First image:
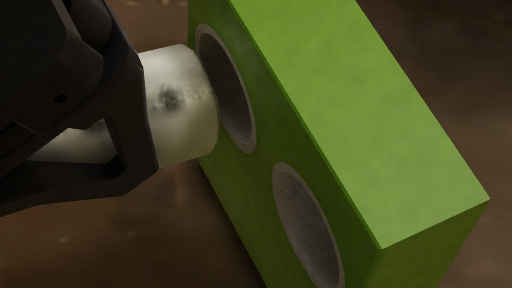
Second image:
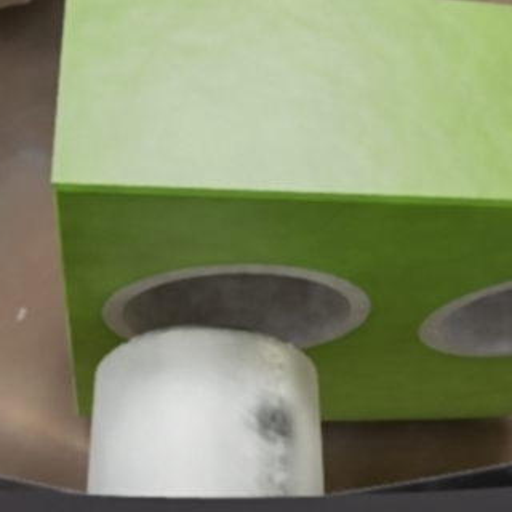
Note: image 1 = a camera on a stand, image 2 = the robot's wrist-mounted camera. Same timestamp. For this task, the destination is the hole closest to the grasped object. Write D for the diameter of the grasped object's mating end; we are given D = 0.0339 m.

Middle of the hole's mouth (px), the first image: (224, 89)
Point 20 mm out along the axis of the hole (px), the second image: (238, 446)
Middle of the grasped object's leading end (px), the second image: (206, 373)
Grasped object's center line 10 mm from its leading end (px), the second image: (205, 432)
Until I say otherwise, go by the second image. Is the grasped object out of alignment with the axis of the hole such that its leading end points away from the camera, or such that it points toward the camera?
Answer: Away
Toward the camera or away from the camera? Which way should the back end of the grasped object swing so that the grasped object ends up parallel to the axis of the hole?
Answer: Away
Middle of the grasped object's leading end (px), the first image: (196, 98)
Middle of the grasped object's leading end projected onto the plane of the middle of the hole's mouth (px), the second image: (206, 329)
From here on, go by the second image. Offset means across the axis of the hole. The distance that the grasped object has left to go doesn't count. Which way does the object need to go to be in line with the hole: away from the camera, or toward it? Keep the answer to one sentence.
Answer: It needs to go toward the camera.
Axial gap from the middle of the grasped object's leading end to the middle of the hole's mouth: 7.2 mm
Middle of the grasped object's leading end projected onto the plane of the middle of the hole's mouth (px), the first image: (218, 90)
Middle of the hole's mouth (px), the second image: (236, 316)
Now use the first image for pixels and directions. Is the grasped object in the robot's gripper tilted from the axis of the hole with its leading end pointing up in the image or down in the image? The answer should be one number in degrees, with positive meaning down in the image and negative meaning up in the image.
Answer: 6.3
